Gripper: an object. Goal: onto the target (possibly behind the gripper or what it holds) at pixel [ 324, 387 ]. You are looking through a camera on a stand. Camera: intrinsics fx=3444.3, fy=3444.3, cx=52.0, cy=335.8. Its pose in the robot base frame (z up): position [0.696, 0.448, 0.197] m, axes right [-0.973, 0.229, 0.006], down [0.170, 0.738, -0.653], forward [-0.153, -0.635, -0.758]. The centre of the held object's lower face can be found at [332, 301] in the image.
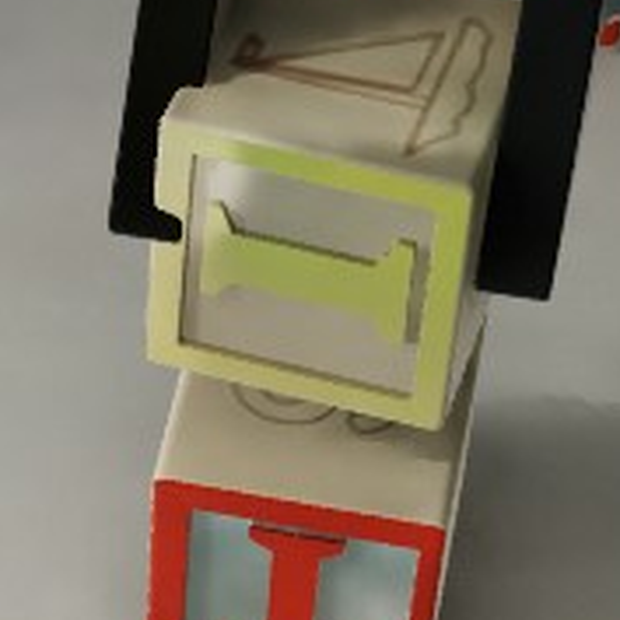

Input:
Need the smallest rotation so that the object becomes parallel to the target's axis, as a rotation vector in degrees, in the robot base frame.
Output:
[-8, 4, 0]
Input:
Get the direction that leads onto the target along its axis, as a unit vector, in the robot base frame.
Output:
[0.00, 0.00, -1.00]
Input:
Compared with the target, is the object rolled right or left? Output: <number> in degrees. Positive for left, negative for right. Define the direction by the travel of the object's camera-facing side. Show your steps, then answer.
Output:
Across its bottom, its midline runs from [187, 267] to [479, 336]
Matched to the target, that would run from [183, 277] to [482, 326]
So it's rolled about 6° left
Answer: +6
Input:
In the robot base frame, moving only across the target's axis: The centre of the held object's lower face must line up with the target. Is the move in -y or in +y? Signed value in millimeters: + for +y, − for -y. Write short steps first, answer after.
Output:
Move right ≈ 0.1 mm, along [-0.94, 0.35, 0.00]
Move away from the camera ≈ -0.3 mm, along [-0.35, -0.94, 0.00]
y: 0.1 × 0.35 + -0.3 × -0.94 = 0.3 mm
Answer: +0.3
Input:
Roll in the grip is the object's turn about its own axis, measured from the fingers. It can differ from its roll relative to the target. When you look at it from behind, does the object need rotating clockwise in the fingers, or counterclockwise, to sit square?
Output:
counterclockwise
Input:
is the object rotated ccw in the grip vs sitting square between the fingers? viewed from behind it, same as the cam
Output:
no
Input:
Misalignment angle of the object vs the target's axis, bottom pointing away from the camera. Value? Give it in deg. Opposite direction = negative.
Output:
-9
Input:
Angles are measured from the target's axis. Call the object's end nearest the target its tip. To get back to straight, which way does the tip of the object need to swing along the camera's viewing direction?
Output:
Away from the camera
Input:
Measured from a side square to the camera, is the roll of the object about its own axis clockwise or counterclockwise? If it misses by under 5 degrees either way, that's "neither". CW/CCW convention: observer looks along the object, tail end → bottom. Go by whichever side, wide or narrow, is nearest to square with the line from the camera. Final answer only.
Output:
Clockwise
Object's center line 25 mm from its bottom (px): [355, 96]
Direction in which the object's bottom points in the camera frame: [-0.04, 0.76, 0.65]
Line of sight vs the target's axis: 40 degrees
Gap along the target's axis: 12.8 mm
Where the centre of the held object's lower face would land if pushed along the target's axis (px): [323, 385]
